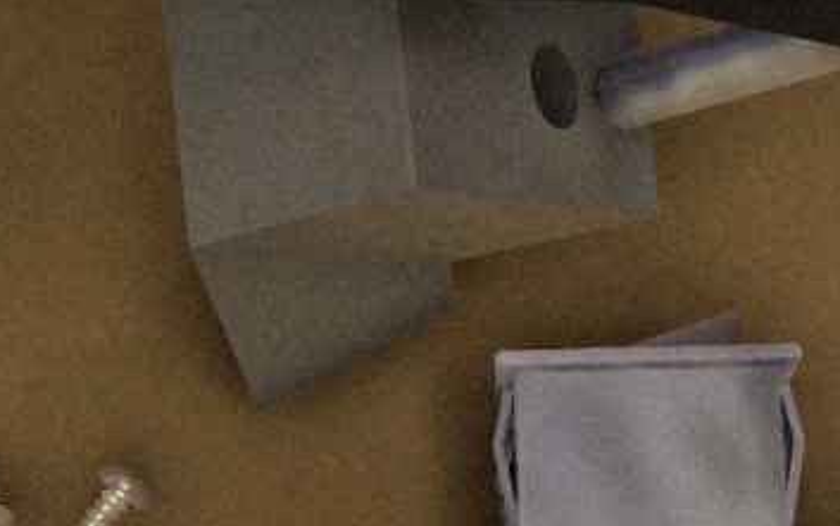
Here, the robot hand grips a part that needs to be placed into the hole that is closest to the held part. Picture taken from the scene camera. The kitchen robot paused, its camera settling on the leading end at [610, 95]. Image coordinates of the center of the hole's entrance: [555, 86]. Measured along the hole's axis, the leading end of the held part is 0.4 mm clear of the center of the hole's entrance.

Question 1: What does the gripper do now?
Shift the part 2.3 mm up in the image and 9.1 mm toward the camera. Then slide it straight in.
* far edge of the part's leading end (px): [626, 90]
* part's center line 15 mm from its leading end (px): [751, 54]
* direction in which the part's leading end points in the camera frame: [-0.75, 0.10, 0.65]
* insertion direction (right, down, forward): [-0.74, 0.09, 0.66]
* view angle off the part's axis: 62°
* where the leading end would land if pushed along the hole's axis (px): [606, 96]
